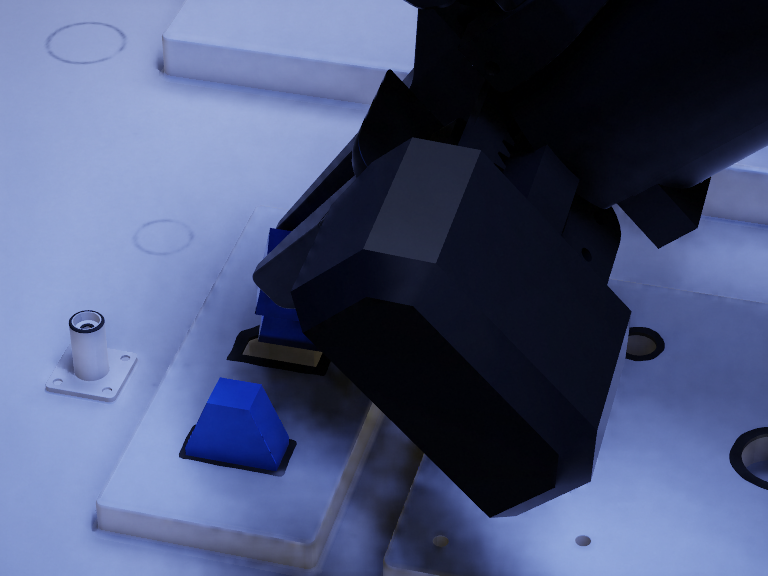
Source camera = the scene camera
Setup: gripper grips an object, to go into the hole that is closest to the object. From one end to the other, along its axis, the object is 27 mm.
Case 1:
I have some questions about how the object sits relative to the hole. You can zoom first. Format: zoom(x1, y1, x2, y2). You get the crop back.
zoom(230, 250, 420, 440)
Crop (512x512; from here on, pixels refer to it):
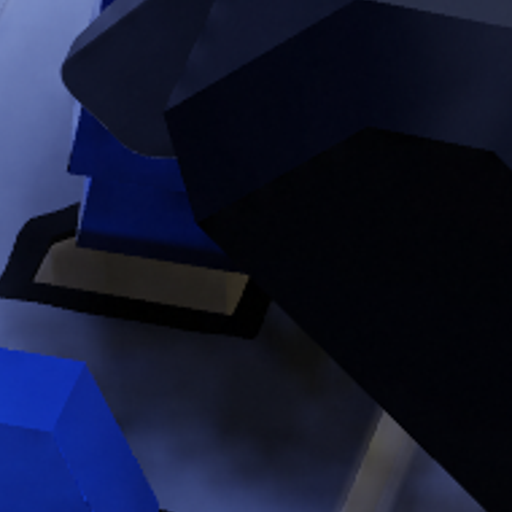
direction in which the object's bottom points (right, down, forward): [-0.19, 0.72, 0.67]
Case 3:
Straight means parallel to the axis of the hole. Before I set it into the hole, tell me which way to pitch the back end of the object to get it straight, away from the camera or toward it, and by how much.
Away from the camera by 6°
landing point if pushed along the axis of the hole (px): [175, 277]
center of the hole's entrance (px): [148, 265]
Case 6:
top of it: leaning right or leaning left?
right
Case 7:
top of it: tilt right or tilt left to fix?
left
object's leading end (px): [174, 230]
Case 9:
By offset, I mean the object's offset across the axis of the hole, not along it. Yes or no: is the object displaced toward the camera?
Yes
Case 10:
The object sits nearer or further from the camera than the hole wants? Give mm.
Nearer, 1.7 mm.
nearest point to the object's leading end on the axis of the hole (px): [146, 219]
